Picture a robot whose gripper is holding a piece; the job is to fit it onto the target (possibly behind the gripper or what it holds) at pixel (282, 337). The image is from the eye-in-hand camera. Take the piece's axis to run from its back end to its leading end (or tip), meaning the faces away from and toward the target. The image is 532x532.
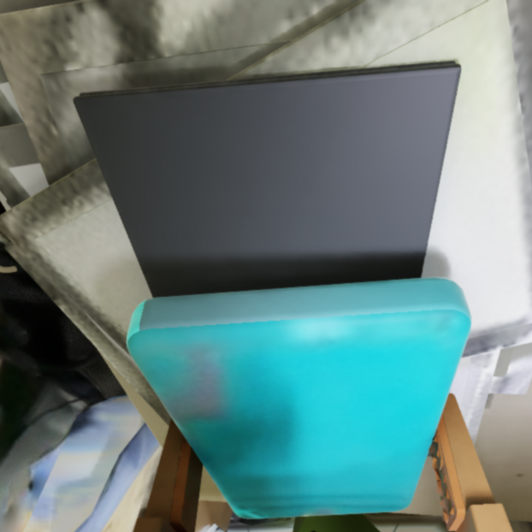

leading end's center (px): (310,420)
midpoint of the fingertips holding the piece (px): (309,419)
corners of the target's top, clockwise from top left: (67,96), (466,62), (388,455), (211,444)
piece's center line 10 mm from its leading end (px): (311,449)
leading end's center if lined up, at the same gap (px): (278,364)
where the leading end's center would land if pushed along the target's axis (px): (313,395)

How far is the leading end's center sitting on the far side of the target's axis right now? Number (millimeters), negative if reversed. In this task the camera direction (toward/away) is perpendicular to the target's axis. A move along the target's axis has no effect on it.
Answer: 23

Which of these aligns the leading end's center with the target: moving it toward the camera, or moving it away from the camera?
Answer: toward

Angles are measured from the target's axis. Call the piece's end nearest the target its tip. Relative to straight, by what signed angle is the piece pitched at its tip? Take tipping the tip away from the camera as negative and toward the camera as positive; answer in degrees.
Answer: +3°

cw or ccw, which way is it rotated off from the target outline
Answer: ccw

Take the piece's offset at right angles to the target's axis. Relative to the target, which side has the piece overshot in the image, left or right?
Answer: Right

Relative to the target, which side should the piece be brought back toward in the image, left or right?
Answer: Left

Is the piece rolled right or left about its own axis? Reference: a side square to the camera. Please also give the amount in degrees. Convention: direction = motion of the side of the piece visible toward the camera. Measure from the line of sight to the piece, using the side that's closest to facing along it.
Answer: left, 4°

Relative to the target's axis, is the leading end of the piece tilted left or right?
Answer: left
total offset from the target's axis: 25 mm
